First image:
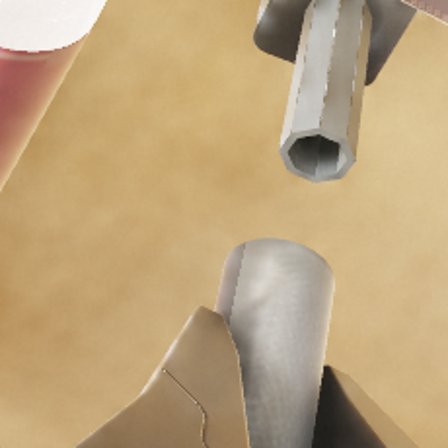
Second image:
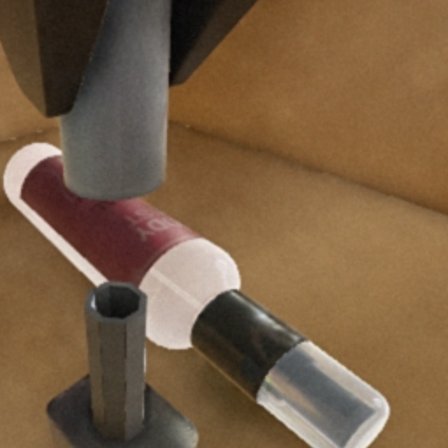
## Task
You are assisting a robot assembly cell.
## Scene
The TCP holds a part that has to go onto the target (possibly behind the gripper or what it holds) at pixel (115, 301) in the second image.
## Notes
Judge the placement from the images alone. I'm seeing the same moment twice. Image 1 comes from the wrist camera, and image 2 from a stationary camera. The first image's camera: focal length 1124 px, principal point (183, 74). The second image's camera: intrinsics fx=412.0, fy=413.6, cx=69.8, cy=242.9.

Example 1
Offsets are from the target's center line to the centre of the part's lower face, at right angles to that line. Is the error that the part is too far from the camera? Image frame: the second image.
Yes
